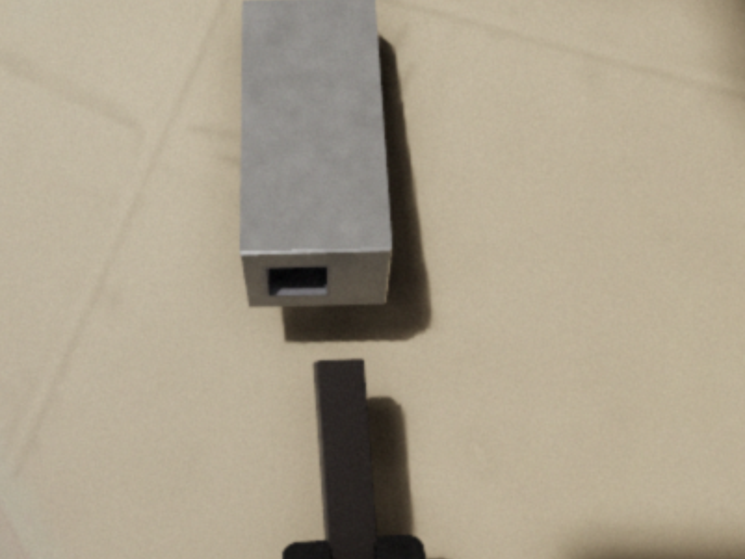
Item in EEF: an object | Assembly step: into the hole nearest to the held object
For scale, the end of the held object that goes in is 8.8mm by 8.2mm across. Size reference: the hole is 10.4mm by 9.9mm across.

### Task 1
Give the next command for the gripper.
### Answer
Swing the object's rear end 21° toward the camera, pivoting on its leading end. Turn it 4° counterclockwise, as seen from its rear end. Shift the object 6.4 mm left and 6.4 mm toward the camera. Then slide it straight in.

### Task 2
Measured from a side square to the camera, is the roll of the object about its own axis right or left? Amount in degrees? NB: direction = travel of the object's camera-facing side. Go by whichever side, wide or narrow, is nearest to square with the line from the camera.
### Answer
6° right

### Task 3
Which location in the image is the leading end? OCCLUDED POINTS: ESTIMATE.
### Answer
(337, 359)

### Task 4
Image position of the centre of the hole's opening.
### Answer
(297, 281)

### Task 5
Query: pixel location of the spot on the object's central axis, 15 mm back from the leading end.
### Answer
(342, 451)

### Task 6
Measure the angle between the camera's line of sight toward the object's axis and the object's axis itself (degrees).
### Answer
89

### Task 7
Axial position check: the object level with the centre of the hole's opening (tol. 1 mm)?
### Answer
no

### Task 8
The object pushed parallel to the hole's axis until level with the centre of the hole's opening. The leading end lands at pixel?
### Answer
(335, 297)

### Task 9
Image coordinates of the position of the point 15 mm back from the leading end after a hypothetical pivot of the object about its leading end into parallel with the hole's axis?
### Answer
(341, 447)

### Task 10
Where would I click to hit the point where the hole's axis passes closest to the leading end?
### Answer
(298, 345)

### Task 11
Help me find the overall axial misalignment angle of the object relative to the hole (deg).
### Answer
21
